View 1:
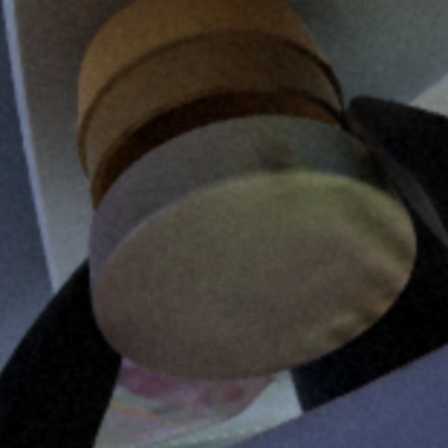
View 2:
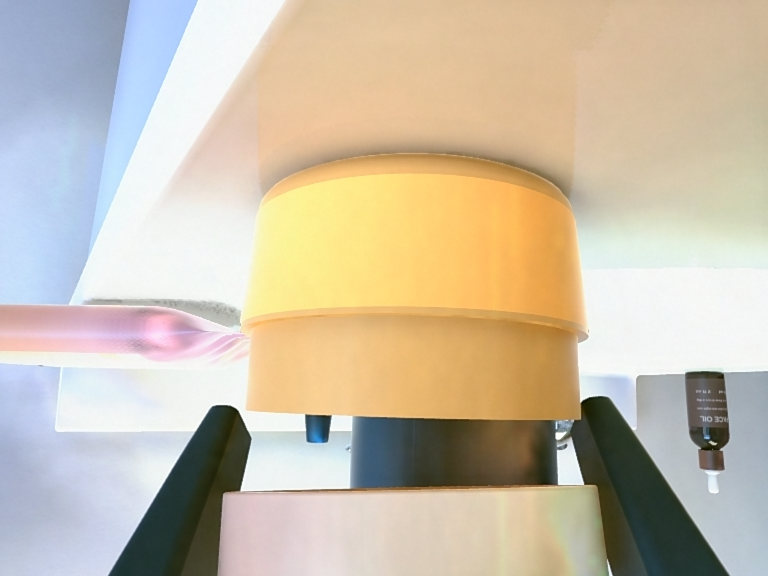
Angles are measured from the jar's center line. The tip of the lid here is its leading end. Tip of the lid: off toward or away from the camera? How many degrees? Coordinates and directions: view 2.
Away, 7°
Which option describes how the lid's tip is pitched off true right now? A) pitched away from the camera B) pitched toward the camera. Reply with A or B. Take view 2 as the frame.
A
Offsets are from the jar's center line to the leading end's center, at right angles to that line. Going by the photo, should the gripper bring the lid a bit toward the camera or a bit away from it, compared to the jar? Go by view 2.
A bit toward the camera, 2.8 mm.
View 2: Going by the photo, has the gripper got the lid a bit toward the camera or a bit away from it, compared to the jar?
A bit away from the camera, 2.8 mm.
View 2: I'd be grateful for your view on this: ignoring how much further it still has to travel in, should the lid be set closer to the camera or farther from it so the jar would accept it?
closer
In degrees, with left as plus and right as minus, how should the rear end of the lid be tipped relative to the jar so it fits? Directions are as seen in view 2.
+3°
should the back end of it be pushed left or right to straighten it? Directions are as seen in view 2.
left
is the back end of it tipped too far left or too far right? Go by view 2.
right
